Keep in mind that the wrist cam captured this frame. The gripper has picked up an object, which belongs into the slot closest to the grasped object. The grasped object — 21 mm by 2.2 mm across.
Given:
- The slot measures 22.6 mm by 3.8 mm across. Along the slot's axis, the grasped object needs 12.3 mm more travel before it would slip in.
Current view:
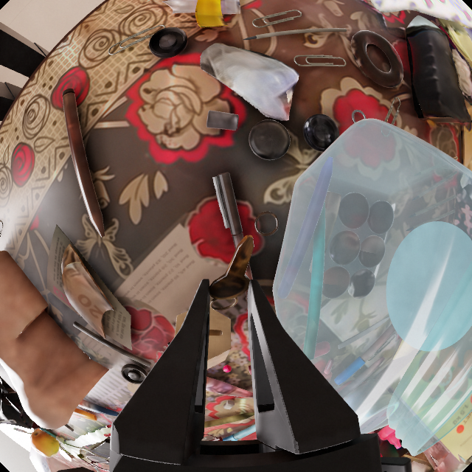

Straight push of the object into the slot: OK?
Not yet. Tilt the object's back end 6° left and 7° towards the camera, pivoting on its leading end. Twist it 12° clockwise, as seen from its back end. Move the object 8.4 mm left and 10.6 mm towards the camera. Then guide it straight in.

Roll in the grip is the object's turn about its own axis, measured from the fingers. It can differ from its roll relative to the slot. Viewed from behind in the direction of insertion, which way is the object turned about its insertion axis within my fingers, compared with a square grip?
Anticlockwise

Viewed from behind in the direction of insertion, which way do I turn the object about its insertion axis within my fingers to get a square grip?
Clockwise

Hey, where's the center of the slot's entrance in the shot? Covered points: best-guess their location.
[203, 332]

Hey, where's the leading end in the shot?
[221, 309]

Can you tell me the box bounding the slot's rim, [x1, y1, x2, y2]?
[183, 328, 222, 335]

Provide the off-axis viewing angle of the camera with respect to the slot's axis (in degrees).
18°

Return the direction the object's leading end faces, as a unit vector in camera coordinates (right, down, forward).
[-0.24, 0.74, 0.63]

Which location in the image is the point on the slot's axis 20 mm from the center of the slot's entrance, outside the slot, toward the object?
[203, 319]

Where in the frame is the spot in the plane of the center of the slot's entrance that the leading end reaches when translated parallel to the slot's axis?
[219, 317]

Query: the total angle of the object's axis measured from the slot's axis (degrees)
9°
